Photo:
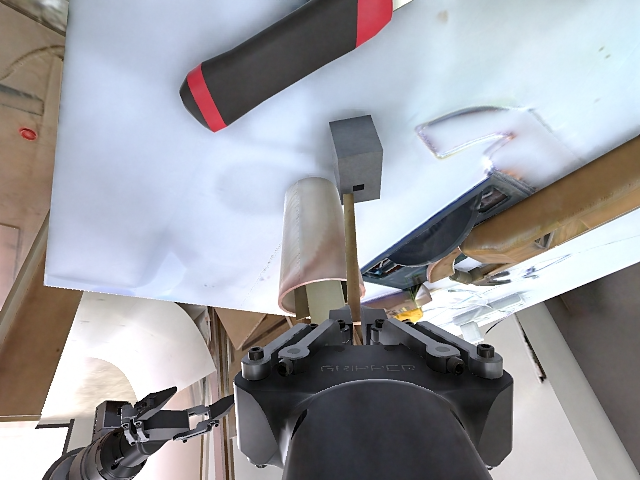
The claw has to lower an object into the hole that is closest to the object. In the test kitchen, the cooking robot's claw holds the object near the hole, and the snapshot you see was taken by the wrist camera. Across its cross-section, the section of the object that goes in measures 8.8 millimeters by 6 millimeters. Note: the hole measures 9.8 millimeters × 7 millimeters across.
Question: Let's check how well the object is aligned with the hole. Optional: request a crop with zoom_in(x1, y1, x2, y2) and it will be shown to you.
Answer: zoom_in(280, 150, 380, 250)
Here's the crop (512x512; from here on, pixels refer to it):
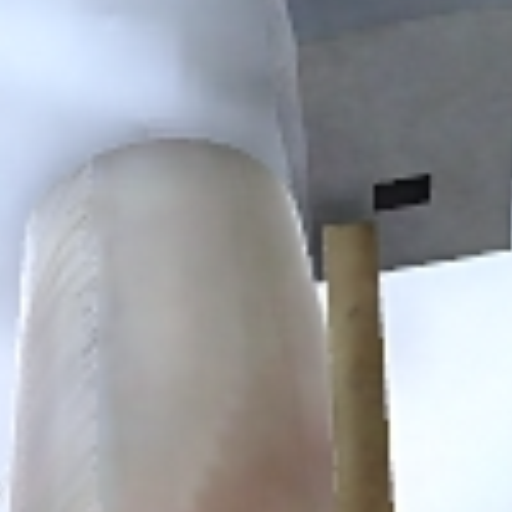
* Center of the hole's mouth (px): [402, 193]
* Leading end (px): [349, 235]
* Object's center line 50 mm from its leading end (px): [363, 488]
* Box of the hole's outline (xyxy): [372, 173, 431, 212]
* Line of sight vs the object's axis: 49°
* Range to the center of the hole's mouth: 28.7 cm
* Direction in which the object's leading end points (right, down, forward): [0.00, -0.84, 0.55]
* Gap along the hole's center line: 5 mm
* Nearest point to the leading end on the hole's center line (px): [408, 216]
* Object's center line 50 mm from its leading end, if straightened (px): [410, 483]
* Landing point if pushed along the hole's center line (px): [344, 212]
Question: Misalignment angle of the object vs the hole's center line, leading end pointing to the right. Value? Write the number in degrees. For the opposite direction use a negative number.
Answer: +8
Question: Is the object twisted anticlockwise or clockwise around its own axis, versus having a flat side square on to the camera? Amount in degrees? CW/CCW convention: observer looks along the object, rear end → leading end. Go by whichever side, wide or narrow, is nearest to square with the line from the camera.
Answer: Hard to tell from this view: probably between 10° clockwise and 24° anticlockwise. I'd look again from closer, or from another side.
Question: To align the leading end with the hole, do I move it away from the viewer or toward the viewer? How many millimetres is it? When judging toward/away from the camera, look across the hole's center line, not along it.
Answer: Toward, 1 mm
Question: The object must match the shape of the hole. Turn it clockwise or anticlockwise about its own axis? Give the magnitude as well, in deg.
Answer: Hard to tell from this view: probably between 29° clockwise and 6° anticlockwise. I'd look again from closer, or from another side.
